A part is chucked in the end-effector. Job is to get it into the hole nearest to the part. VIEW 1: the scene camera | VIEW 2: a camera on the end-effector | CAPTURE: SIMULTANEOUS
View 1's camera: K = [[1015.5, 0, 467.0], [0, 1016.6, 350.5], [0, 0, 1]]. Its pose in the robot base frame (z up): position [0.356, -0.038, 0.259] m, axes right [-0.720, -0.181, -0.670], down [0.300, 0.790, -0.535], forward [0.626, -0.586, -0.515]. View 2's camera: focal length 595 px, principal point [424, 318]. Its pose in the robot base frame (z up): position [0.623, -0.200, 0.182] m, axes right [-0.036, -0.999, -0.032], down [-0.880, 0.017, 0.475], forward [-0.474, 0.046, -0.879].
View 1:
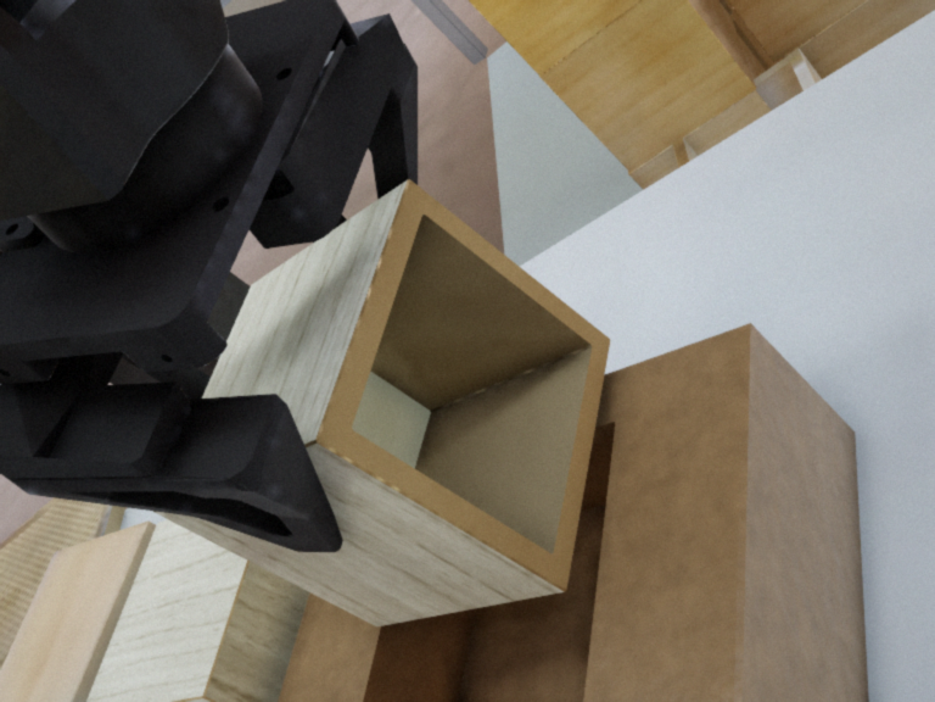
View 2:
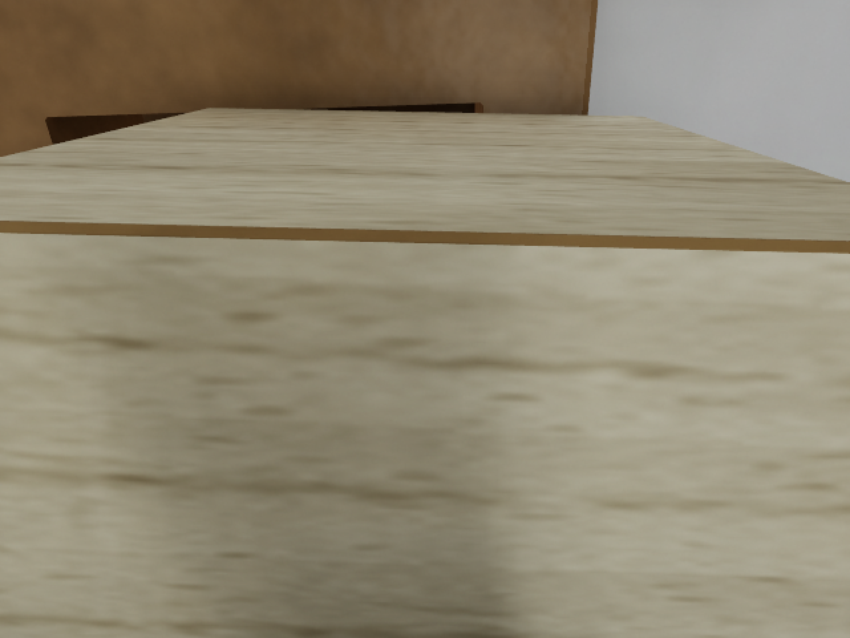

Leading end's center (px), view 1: [492, 485]
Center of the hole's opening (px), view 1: [484, 578]
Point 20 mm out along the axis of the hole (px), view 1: [438, 549]
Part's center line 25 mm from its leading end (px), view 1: [434, 448]
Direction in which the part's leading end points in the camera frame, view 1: [0.72, 0.52, 0.46]
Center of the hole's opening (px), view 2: [291, 308]
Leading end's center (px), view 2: [421, 312]
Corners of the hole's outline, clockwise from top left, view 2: [44, 117], [483, 102], [480, 453], [154, 455]
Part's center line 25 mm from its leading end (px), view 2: [417, 367]
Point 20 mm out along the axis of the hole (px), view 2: [268, 354]
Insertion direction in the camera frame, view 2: [0.03, -0.48, 0.88]
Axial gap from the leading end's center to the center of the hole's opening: 0.4 cm
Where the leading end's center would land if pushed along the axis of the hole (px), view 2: [422, 304]
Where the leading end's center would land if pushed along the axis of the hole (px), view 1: [500, 491]
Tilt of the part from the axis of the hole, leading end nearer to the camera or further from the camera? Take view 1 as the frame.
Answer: Nearer
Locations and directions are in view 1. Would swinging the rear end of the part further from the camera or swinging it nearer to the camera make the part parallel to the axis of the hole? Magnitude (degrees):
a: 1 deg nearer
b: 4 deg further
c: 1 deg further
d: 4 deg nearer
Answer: d
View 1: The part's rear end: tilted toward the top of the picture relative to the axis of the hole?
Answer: No
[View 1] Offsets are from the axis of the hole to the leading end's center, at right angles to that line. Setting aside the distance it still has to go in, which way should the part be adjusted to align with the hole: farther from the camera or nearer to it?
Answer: Nearer
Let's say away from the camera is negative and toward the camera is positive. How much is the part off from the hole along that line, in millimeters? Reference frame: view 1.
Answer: -17 mm
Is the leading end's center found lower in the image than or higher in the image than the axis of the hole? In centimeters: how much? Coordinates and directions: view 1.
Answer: Higher, 2.5 cm
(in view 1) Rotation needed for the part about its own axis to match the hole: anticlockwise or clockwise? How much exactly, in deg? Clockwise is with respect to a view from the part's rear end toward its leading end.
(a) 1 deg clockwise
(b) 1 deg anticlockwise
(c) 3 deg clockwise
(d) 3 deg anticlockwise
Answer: d
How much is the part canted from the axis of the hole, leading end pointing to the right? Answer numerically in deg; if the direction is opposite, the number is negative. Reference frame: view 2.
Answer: +1
